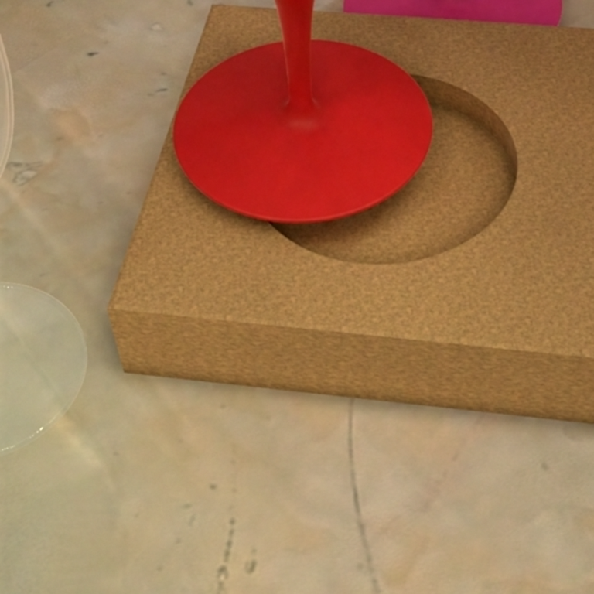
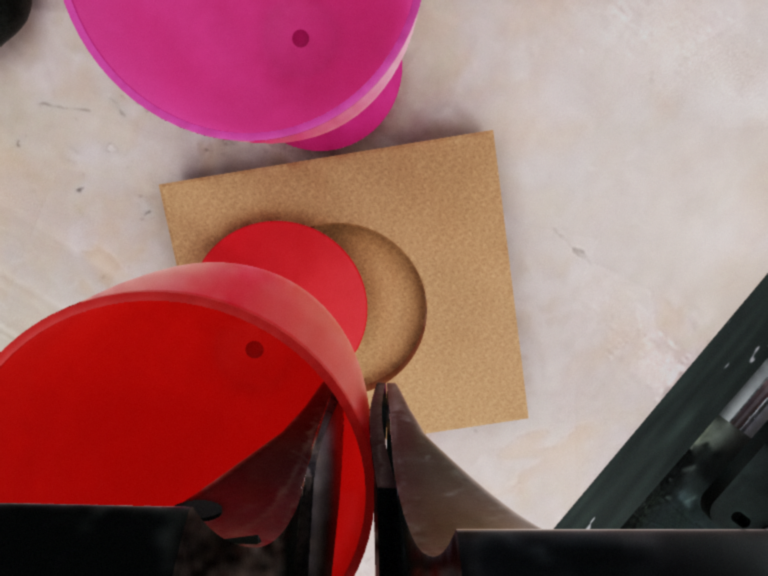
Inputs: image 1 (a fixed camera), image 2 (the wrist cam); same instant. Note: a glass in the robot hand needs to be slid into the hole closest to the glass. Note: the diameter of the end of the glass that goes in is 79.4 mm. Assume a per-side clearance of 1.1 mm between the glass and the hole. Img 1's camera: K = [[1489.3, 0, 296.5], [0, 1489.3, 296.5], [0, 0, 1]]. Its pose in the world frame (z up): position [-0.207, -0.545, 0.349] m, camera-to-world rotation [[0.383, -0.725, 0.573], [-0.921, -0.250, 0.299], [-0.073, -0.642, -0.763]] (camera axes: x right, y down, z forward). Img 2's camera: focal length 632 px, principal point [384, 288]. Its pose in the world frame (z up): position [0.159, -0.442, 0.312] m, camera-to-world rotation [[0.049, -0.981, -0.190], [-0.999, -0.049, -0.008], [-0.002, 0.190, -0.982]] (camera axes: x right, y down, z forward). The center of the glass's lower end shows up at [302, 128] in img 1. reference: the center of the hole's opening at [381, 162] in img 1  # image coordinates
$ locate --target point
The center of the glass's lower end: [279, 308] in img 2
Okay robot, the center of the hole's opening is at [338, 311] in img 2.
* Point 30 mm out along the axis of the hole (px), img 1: [378, 89]
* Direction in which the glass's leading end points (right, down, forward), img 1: [0.05, 0.64, 0.77]
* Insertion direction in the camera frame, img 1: [0.07, 0.64, 0.76]
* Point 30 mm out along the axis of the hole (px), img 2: [333, 328]
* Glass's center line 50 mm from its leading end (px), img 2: [260, 338]
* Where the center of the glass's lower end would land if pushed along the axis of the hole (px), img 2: [281, 306]
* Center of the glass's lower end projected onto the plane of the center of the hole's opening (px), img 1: [303, 141]
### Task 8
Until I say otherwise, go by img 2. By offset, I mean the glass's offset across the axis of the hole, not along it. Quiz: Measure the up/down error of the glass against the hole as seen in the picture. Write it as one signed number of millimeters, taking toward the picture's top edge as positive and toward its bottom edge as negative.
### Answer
+2.6 mm
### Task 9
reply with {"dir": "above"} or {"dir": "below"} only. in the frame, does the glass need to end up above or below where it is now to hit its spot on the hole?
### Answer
{"dir": "below"}
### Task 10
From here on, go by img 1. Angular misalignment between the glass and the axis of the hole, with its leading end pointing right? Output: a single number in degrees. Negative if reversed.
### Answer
-1
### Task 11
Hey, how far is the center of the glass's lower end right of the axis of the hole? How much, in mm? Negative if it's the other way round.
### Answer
-23.4
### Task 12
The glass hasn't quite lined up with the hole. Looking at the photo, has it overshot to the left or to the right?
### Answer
It has overshot to the left.
